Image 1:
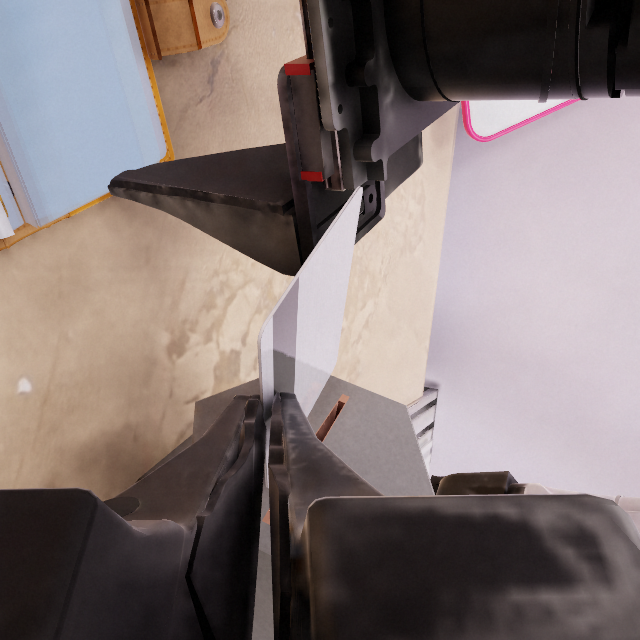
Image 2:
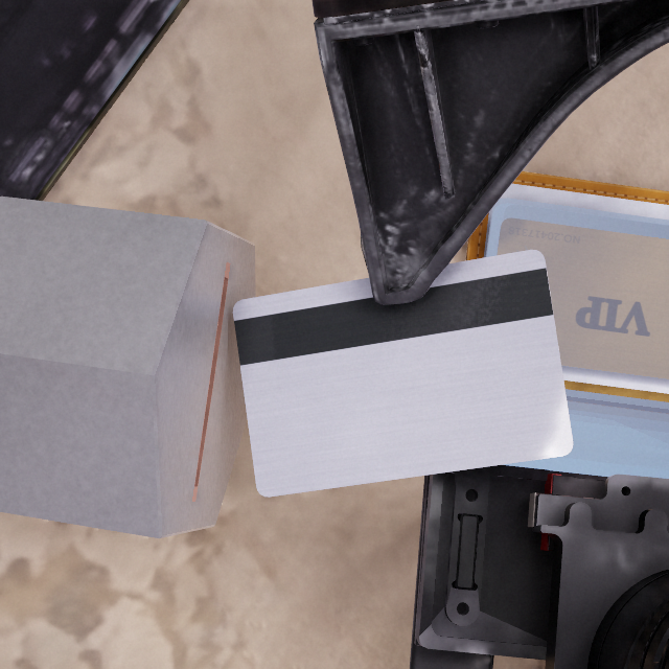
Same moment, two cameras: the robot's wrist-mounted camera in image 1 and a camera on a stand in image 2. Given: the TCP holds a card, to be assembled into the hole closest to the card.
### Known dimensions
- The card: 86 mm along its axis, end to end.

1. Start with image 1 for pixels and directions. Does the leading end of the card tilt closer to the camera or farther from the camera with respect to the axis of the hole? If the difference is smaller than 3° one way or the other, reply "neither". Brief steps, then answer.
If it were straight, the card would be seen about 43° from end-on
It's seen about 27° from end-on
Its rear end leans 43 - 27 = 16° closer to the camera, so its leading end points farther from the camera
Answer: Farther

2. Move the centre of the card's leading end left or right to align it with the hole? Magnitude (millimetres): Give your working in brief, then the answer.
Leading end at [303, 422], hole at [310, 451]
Gap along the axis ≈ 8.4 mm
Pushed straight in, it lands at [300, 438]
Its miss has a component of 12.0 px left
Scale that way ≈ 2.84 px/mm
Offset = 12.0 / 2.84 = 4.2 mm
Answer: Right, 4.2 mm

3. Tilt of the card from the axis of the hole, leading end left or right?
Right

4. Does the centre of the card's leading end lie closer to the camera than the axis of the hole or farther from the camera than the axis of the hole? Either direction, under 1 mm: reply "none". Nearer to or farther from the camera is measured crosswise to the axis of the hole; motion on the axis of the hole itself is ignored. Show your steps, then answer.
Image 1: leading end at [303, 422], hole at [310, 451]
Image 2: leading end at [245, 399], hole at [211, 381]
Let g be the gap along the axis, d the offset away from image 1's camera, and s the offset to the right in image 1
s ≈ -4.2 mm
In image 1 it looks 9.1 mm out along the axis: 0.65 g + 0.76 d + 0.01 s = 9.1
In image 2 it looks 9.6 mm out along the axis: 0.96 g + 0.09 d - 0.28 s = 9.6
Solving: g = 8.3 mm, d = 4.9 mm
Answer: Farther

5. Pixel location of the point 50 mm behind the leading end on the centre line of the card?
[309, 338]

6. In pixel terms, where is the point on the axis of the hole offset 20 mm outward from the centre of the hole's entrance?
[318, 411]

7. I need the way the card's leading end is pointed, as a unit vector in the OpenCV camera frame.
[-0.06, 0.60, 0.79]

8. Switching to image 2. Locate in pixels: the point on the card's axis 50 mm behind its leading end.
[424, 371]

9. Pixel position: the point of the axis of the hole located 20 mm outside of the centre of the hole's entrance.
[283, 392]

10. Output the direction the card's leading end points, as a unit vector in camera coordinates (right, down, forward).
[-0.96, 0.16, 0.24]

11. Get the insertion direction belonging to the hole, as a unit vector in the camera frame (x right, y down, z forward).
[-0.97, -0.13, 0.22]

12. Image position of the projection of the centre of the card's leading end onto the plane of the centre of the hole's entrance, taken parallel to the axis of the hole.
[215, 395]
